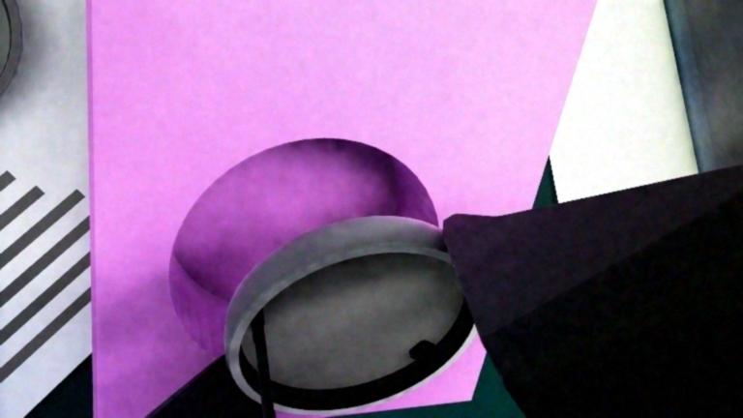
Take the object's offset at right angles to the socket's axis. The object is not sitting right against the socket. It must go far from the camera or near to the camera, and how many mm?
Near to the camera, by 5.6 mm.
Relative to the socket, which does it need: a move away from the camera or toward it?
toward
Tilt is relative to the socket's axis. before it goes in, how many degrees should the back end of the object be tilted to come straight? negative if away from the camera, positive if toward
+12°
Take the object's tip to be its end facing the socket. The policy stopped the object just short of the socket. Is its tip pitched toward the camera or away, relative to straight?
Its tip is pitched toward the camera.
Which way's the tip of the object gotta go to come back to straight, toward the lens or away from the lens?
Away
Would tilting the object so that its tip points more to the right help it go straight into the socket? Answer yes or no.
no
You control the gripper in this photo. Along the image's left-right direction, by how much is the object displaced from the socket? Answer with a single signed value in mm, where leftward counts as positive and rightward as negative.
-3.6 mm
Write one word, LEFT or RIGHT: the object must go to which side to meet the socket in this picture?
LEFT
